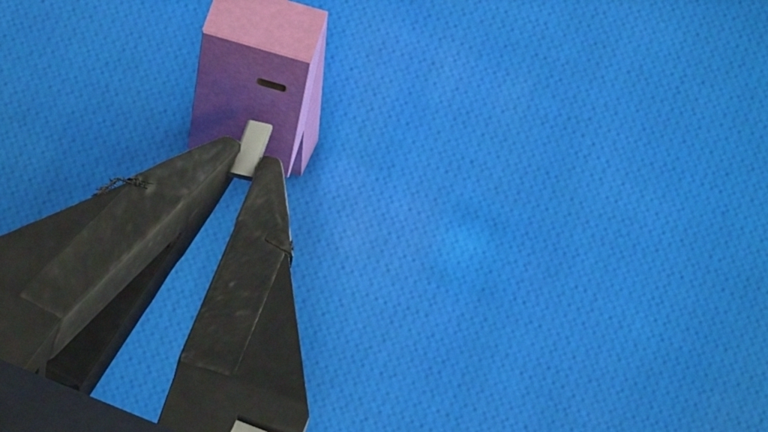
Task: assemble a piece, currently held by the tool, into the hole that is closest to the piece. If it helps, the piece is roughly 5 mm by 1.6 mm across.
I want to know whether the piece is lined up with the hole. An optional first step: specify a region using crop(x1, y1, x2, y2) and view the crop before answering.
crop(180, 10, 350, 180)
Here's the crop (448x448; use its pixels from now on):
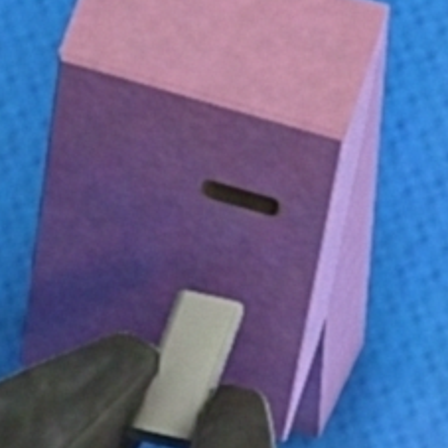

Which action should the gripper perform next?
Roll the piece 7 degrees clockwise, as seen from its tail end. Move the piece 3.0 mm nearer to the camera. Then slide it straight in.

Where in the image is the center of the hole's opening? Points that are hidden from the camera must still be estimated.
(241, 198)

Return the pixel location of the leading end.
(210, 302)

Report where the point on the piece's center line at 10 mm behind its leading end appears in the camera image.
(172, 407)

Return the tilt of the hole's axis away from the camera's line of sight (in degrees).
55 degrees

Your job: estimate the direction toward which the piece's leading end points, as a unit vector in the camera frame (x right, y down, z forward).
[0.25, -0.79, 0.56]

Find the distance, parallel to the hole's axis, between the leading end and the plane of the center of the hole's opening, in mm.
7.7 mm

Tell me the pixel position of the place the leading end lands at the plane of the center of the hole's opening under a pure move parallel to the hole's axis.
(238, 222)

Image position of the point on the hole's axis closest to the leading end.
(214, 279)

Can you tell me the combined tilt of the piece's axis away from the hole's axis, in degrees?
1 degree
